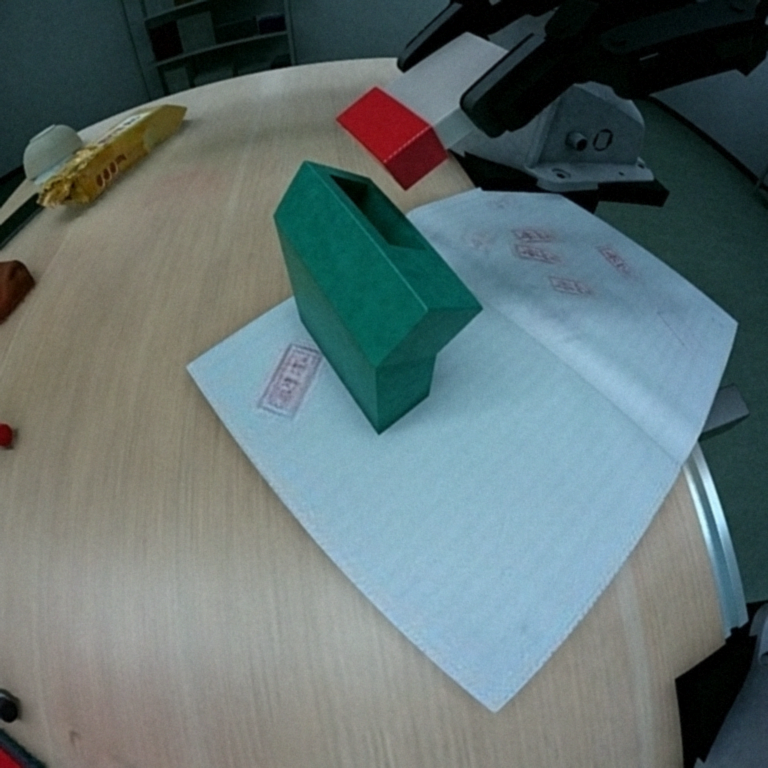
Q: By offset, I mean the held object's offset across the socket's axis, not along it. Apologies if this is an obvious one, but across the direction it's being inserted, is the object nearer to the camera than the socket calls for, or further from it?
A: further

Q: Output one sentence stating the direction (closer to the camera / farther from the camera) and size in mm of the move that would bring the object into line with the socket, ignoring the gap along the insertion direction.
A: Move it 7.8 mm closer to the camera.

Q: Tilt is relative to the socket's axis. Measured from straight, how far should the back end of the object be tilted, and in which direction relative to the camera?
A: 15°, toward the camera

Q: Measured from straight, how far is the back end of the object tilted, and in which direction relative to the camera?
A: 15°, away from the camera

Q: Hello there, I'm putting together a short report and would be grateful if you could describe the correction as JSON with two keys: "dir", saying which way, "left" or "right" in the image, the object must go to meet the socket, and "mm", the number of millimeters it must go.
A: {"dir": "right", "mm": 15.0}

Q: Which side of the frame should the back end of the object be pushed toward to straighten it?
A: Left

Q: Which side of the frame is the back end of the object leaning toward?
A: Right

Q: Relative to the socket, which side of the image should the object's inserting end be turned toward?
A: Right
